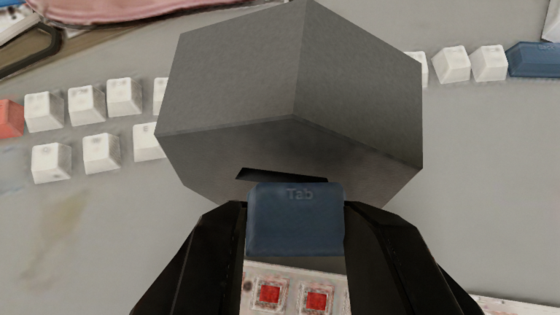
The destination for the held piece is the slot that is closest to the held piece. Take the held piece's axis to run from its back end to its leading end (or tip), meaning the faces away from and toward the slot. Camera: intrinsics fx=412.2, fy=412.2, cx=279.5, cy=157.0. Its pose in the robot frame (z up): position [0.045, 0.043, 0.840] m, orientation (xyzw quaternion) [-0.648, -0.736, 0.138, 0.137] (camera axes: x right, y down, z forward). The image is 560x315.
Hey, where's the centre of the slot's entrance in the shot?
[283, 179]

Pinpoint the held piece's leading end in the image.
[297, 185]

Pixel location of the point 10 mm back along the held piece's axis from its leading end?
[299, 221]

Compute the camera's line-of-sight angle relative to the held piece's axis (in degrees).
68

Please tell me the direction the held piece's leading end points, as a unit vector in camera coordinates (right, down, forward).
[-0.01, -0.90, 0.43]

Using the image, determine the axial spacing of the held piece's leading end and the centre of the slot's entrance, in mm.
4.4

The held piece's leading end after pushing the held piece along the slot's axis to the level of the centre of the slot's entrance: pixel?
[299, 170]

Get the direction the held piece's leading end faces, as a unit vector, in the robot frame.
[-0.99, -0.13, -0.06]

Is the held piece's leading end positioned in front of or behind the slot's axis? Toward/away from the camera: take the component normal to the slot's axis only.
In front

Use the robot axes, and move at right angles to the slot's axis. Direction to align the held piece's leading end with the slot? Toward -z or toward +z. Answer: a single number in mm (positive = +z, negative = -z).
-9.0

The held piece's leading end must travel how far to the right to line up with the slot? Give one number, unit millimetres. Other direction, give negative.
-4.1

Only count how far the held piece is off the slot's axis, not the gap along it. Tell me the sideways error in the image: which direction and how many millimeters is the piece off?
Right, 4.1 mm

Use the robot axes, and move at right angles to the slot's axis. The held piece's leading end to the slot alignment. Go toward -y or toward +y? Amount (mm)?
4.0 mm -y

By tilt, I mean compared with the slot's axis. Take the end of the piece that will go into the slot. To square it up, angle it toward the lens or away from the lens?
Toward the lens

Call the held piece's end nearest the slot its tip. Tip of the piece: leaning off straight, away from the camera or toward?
Away

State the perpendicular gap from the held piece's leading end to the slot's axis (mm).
9.8
